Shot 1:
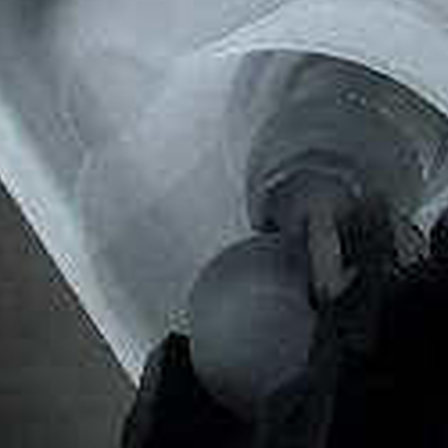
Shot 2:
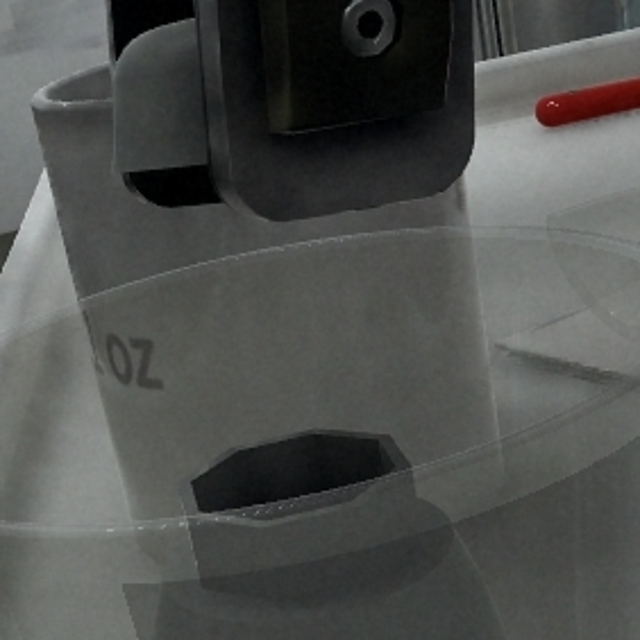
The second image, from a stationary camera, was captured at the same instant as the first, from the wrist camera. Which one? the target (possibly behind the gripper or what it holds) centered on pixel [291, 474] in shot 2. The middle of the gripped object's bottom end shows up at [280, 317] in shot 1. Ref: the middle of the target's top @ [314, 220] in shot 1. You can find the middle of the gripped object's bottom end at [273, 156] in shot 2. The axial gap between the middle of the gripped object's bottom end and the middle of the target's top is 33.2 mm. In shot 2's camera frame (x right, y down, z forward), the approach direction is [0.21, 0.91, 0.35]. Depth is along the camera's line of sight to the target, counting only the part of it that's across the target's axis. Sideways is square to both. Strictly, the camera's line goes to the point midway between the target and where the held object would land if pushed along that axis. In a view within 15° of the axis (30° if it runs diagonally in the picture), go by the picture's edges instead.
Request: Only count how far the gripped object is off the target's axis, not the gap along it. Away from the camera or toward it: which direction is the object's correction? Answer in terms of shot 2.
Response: Away from the camera.

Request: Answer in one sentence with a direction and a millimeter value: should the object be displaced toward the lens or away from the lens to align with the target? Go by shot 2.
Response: It should be displaced 1.7 mm away from the lens.

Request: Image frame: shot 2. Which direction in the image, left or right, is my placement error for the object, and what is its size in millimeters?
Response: Right, 4.1 mm

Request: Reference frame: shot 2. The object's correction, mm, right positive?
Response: -4.1 mm

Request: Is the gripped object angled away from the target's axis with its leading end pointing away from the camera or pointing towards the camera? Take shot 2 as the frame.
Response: towards

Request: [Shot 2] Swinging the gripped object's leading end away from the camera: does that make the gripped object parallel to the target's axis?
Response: yes
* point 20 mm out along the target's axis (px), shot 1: [293, 262]
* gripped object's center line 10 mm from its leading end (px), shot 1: [279, 345]
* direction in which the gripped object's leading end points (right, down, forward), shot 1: [-0.06, -0.31, 0.95]
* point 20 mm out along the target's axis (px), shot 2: [256, 292]
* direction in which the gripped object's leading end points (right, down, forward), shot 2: [0.10, 0.98, 0.19]
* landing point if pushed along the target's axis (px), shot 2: [331, 473]
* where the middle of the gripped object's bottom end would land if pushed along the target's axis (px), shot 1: [316, 241]

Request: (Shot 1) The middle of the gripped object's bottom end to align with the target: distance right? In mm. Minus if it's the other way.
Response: -2.2

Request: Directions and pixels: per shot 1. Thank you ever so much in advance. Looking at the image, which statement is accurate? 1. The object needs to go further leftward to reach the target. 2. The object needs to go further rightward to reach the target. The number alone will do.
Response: 1

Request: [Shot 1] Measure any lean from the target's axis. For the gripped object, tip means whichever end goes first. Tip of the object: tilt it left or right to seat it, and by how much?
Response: Right by 11°

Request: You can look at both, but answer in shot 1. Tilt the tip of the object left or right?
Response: Right
